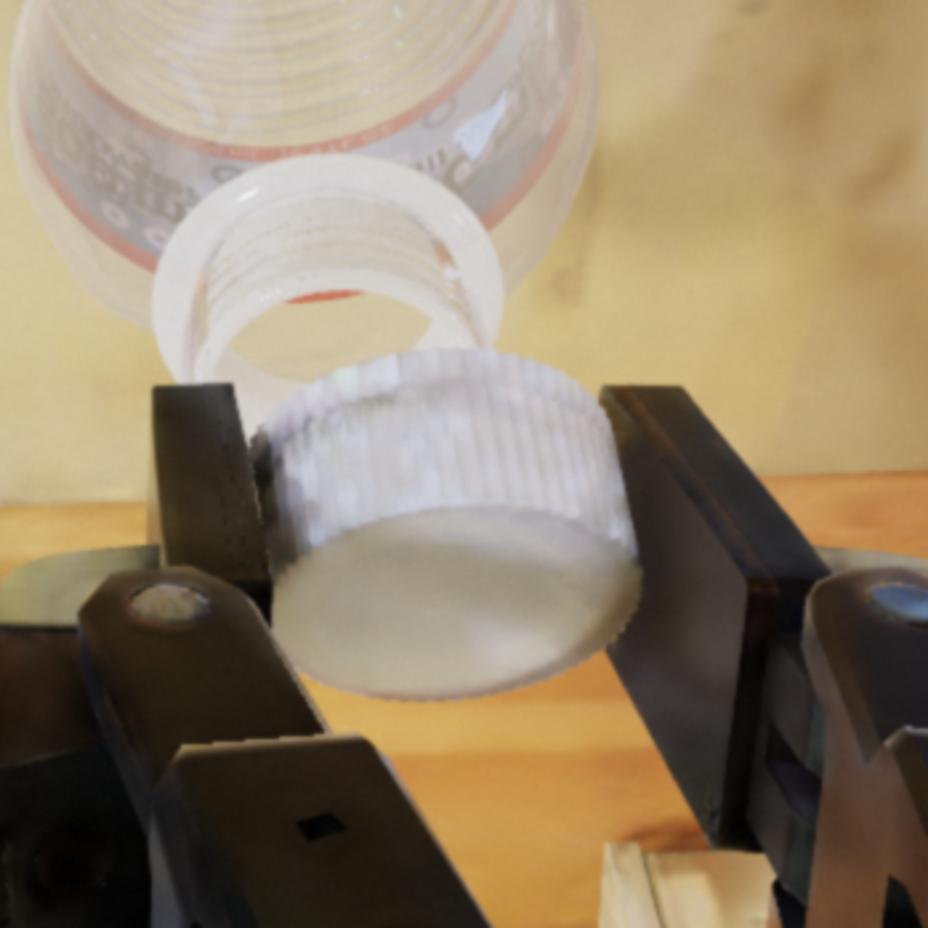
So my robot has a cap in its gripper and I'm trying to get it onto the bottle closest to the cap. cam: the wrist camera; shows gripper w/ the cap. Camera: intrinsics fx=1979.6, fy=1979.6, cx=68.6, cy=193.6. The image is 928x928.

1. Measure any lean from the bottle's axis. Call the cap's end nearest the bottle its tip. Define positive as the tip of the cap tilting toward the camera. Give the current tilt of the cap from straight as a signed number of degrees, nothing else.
16
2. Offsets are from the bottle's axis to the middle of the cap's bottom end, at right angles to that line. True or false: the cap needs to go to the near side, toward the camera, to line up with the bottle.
True
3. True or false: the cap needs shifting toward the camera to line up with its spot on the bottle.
True
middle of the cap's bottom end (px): [425, 458]
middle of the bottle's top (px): [338, 398]
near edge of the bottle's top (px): [318, 276]
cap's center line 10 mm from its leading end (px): [442, 561]
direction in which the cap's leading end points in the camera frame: [-0.01, -0.73, 0.69]
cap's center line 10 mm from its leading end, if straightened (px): [439, 538]
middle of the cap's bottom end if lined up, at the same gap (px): [345, 448]
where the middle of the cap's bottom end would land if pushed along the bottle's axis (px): [415, 408]
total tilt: 16 degrees
